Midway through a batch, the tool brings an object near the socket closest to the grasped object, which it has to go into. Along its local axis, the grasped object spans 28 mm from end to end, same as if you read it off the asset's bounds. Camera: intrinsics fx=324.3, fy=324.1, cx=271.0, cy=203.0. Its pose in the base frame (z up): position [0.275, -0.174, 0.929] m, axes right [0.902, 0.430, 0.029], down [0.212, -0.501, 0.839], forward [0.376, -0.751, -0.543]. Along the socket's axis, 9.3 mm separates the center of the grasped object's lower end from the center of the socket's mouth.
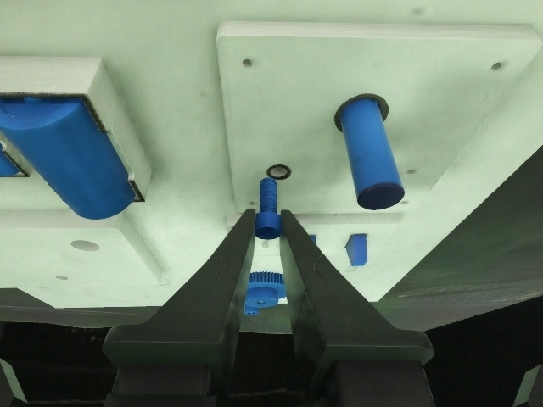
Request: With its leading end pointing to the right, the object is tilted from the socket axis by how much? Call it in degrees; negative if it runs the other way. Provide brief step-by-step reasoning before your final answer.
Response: Leading end at [268, 182]
20 mm back along its center line: [267, 218]
If it were straight, that would be at [269, 218]
The difference has a component of 1.6 px to the left
At about 2.23 px/mm, that's 1.6 / 2.23 = 0.7 mm
Its tail end leans asin(0.7 / 20) = 2° that way, so its leading end points to the right
=> 2

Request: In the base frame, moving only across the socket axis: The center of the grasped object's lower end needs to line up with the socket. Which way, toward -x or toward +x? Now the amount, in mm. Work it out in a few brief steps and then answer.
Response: Move to the right ≈ 5.4 mm, along [0.89, 0.46, 0.00]
Move further from the camera ≈ 4.4 mm, along [0.46, -0.89, 0.00]
x: 5.4 × 0.89 + 4.4 × 0.46 = 6.8 mm
=> +x, 6.8 mm

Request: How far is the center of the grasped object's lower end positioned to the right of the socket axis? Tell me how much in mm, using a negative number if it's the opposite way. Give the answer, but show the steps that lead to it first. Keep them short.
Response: Leading end at [268, 182], socket at [278, 172]
Gap along the axis ≈ 9.3 mm
Pushed straight in, it lands at [267, 167]
Its miss has a component of 10.7 px to the left
Scale that way ≈ 1.99 px/mm
Offset = 10.7 / 1.99 = 5.4 mm
=> -5.4

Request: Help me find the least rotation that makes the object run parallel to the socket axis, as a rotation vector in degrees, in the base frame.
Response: [-1, 2, 0]

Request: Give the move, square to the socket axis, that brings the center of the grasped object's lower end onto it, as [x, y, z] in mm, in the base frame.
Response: [6.8, -1.4, 0.0]

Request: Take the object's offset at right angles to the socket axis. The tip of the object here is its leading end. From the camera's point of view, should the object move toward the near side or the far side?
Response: Toward the far side.

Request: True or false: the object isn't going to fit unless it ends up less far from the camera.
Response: False

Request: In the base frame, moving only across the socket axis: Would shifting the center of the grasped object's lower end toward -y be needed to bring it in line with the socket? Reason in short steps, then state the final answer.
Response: Move to the right ≈ 5.4 mm, along [0.89, 0.46, 0.00]
Move further from the camera ≈ 4.4 mm, along [0.46, -0.89, 0.00]
y: 5.4 × 0.46 + 4.4 × -0.89 = -1.4 mm
=> Yes

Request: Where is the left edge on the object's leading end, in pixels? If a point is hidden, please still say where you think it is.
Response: [260, 182]

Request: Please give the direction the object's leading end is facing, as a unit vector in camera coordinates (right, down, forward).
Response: [0.01, -0.84, 0.55]

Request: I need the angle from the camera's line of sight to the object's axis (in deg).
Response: 53°

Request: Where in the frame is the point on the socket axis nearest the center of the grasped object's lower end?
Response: [279, 187]
